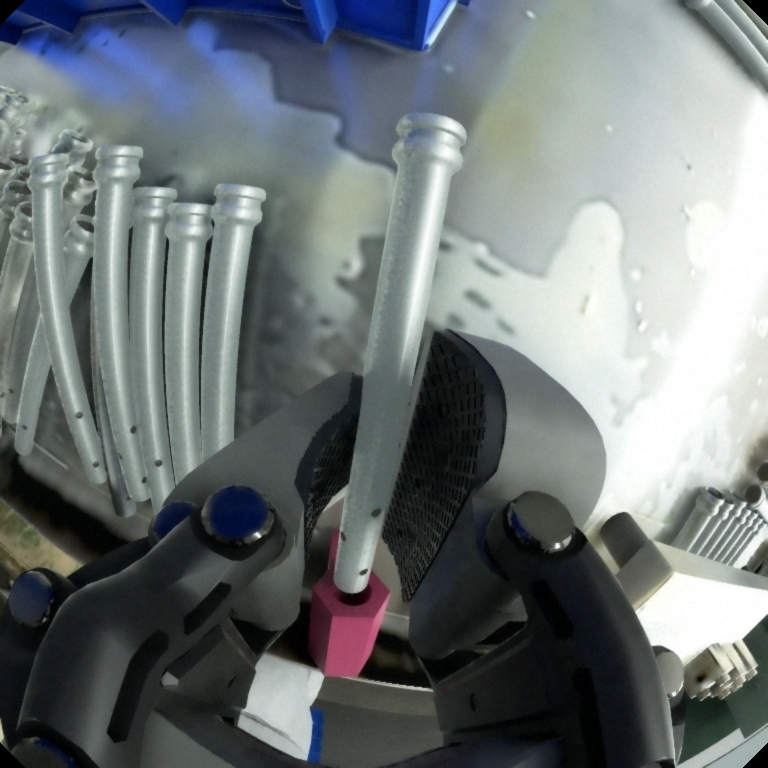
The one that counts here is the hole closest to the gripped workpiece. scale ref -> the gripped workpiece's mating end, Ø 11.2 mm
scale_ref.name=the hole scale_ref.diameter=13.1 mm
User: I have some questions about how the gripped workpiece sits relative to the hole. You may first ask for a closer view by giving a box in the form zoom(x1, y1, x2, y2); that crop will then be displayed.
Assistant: zoom(250, 480, 420, 650)
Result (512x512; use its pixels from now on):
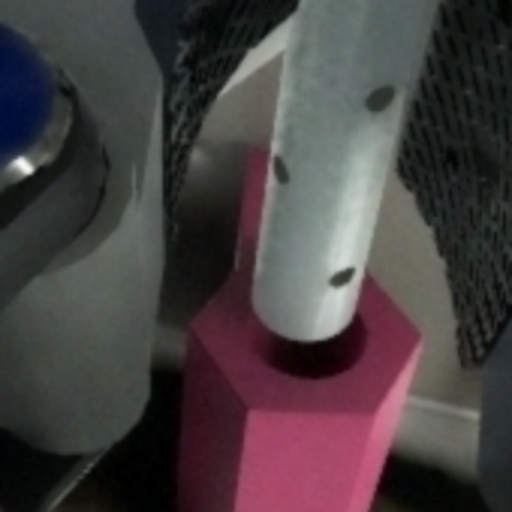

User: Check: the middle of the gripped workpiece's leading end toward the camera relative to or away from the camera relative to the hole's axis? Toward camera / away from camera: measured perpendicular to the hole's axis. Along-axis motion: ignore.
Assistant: Away

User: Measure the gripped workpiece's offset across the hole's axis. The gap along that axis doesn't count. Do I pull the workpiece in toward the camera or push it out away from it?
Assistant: Pull it in toward the camera, 2 mm.

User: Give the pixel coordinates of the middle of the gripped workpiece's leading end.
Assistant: (302, 303)

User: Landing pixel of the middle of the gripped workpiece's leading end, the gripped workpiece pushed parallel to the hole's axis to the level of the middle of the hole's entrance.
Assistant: (300, 316)

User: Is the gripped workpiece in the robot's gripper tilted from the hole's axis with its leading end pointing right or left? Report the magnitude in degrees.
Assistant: 0°

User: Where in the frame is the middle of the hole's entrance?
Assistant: (307, 331)

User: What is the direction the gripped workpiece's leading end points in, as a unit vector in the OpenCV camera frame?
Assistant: [-0.17, 0.93, 0.34]

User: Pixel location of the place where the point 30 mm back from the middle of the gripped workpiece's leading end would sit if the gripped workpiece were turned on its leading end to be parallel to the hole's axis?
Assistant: (339, 104)

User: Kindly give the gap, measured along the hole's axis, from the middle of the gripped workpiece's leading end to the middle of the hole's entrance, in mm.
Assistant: 2 mm

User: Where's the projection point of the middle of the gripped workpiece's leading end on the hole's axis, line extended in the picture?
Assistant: (309, 319)

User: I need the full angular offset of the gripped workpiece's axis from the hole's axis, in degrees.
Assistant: 0°

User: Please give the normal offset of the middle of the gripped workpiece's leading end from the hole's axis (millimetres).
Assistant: 2 mm
